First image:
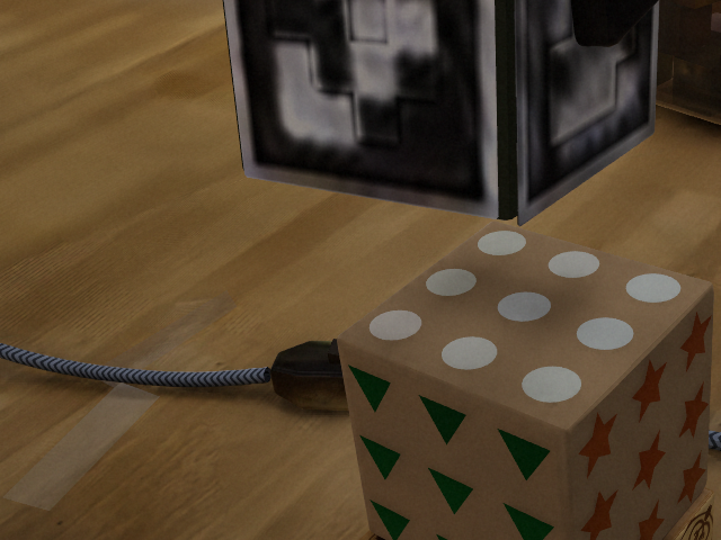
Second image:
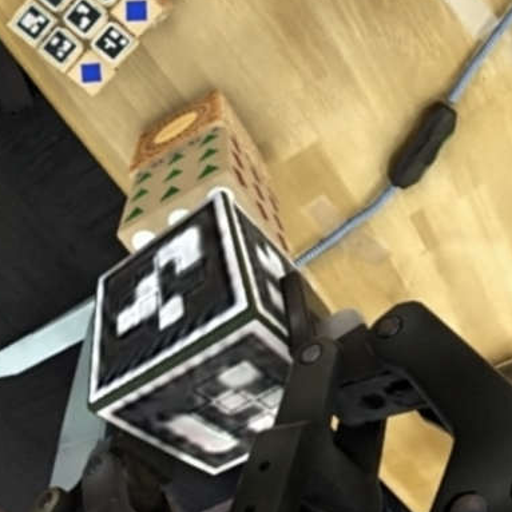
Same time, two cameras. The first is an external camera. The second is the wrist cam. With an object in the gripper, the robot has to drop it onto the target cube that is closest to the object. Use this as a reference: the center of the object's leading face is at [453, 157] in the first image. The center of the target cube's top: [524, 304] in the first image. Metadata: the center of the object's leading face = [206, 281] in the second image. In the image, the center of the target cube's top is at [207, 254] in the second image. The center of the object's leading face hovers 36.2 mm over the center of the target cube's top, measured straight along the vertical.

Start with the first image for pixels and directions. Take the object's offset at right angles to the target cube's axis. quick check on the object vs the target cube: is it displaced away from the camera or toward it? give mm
toward the camera, 4.7 mm
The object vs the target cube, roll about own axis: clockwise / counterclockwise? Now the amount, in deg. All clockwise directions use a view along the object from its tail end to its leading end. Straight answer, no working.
6 deg counterclockwise
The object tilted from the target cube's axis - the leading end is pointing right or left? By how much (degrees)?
3 deg left
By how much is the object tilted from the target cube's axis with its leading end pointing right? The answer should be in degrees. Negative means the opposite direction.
-3
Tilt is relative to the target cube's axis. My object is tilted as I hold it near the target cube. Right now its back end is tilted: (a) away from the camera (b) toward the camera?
a
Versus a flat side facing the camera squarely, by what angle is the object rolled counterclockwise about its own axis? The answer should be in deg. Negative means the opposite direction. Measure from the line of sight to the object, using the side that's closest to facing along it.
-32
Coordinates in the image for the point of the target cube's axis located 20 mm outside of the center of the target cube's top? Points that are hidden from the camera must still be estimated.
[519, 217]
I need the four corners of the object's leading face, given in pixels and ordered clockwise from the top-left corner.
[240, 181], [410, 102], [654, 133], [511, 233]
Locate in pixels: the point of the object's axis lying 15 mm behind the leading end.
[450, 77]
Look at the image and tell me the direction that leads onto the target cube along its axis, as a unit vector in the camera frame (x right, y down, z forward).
[0.13, 0.85, 0.51]
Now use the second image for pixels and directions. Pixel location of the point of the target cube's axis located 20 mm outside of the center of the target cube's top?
[207, 282]
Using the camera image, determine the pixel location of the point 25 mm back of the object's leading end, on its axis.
[214, 333]
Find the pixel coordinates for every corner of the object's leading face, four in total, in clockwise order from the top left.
[95, 278], [222, 185], [312, 282], [196, 354]
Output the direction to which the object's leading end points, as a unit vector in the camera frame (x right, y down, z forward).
[-0.13, -0.54, 0.83]
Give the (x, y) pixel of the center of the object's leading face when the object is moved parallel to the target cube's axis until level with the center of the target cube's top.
[205, 229]
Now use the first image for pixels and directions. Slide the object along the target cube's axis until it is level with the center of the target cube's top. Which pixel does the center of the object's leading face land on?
[468, 321]
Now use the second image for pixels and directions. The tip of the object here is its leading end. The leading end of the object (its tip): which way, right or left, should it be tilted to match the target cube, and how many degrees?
Right, 5°
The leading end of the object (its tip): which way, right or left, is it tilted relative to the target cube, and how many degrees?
Left, 5°
